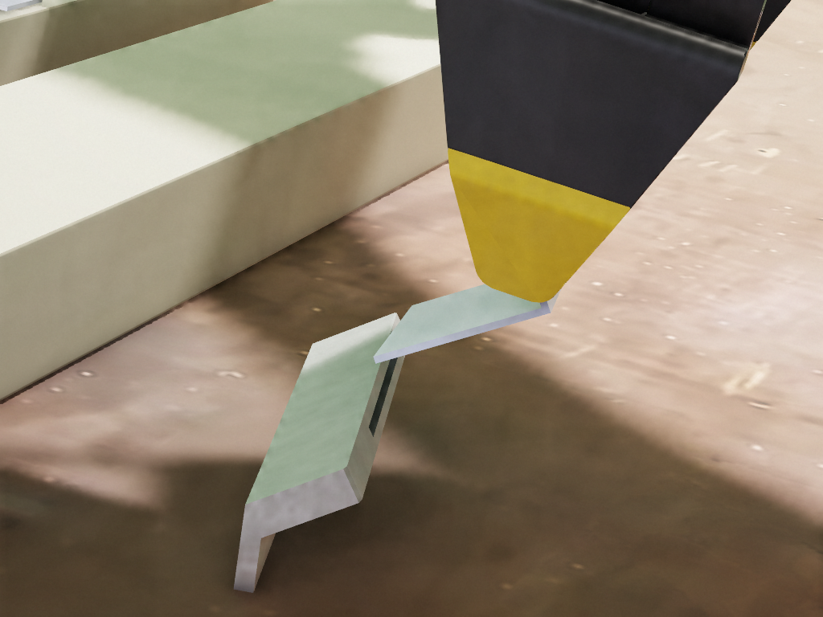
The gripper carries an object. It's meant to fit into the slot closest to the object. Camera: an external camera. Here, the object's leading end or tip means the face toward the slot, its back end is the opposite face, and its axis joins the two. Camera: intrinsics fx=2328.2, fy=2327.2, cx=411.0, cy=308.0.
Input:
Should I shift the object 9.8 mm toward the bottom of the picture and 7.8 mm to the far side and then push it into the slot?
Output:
No. Tilt the object's back end 3.7 deg toward the top of the picture, pivoting on its leading end. Roll it 7.7 deg counterclockwise, as seen from its back end. Then make that move, and guide it straight in.
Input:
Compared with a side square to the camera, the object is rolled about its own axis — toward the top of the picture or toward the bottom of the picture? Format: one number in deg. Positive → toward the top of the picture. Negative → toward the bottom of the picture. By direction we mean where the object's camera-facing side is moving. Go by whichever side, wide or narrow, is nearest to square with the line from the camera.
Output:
-8.5
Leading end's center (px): [394, 333]
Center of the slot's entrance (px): [385, 384]
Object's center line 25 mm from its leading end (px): [504, 299]
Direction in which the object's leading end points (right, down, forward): [-0.94, 0.28, 0.19]
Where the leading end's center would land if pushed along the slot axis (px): [362, 345]
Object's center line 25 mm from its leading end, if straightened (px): [502, 292]
